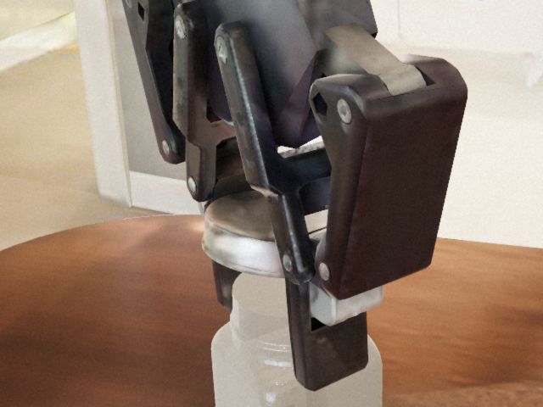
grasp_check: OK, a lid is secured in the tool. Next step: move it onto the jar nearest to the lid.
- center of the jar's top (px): [291, 285]
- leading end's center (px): [278, 247]
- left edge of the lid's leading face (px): [201, 243]
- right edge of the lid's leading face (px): [355, 252]
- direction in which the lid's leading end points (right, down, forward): [-0.06, 0.94, 0.34]
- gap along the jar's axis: 15.0 mm
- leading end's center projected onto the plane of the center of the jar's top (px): [281, 291]
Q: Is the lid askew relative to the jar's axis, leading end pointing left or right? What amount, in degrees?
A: left, 6 deg
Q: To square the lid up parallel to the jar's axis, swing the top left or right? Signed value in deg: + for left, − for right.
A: 6
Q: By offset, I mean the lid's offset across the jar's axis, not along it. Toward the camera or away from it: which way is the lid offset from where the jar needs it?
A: Toward
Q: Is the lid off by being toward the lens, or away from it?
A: Toward the lens, 3.6 mm.
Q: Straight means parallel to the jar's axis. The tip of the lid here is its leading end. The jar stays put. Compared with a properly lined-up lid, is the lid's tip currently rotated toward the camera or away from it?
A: The tip is rotated 6° toward the camera.
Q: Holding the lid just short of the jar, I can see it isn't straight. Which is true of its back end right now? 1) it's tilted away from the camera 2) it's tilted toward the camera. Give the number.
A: 1
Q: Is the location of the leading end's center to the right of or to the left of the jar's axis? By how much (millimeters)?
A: left, 3.4 mm
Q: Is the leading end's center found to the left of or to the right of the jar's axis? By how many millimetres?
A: left, 3.4 mm
